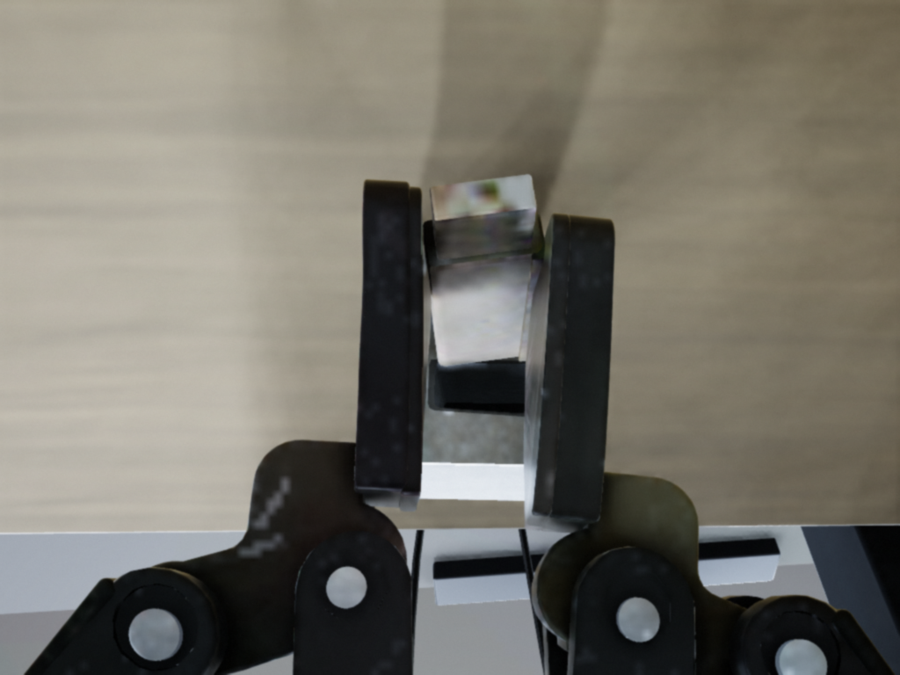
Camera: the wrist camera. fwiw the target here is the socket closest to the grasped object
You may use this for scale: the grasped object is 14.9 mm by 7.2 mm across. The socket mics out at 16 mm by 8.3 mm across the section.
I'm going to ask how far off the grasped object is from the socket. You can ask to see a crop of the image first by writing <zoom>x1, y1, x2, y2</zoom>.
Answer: <zoom>290, 200, 610, 520</zoom>
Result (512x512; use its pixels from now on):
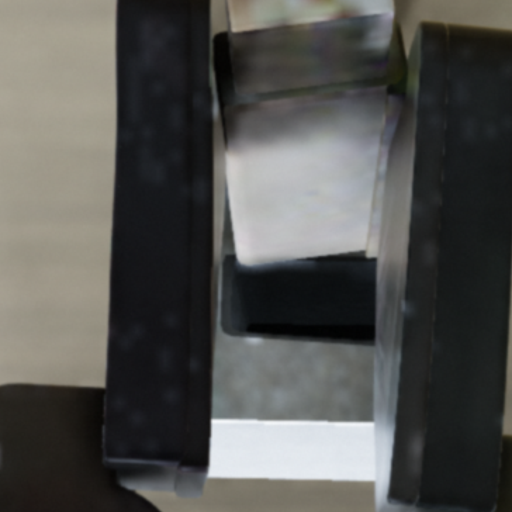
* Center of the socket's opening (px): (309, 300)
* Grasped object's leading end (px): (307, 232)
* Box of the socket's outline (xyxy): [230, 259, 388, 341]
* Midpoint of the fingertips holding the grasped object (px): (318, 19)
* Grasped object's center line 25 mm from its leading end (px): (309, 142)
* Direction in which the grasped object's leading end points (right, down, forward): [0.02, 0.32, 0.95]
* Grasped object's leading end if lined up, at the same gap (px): (308, 292)
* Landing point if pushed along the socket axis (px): (307, 241)
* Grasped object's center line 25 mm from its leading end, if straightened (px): (302, 151)

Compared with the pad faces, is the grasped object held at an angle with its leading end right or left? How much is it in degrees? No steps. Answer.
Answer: 2° right

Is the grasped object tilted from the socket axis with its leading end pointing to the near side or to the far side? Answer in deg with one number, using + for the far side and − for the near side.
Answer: -2

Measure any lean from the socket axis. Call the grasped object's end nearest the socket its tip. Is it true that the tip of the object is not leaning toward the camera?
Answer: No

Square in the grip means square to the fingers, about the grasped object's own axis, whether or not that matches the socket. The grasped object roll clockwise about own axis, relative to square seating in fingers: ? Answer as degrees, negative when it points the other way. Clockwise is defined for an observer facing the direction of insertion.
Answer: -9

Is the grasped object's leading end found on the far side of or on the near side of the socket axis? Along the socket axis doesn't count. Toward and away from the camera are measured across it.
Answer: Far side

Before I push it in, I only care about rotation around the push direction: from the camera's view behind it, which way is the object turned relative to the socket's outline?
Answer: Counterclockwise

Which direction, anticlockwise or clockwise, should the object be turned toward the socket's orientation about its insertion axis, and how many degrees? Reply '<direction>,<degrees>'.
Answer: clockwise,9
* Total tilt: 2°
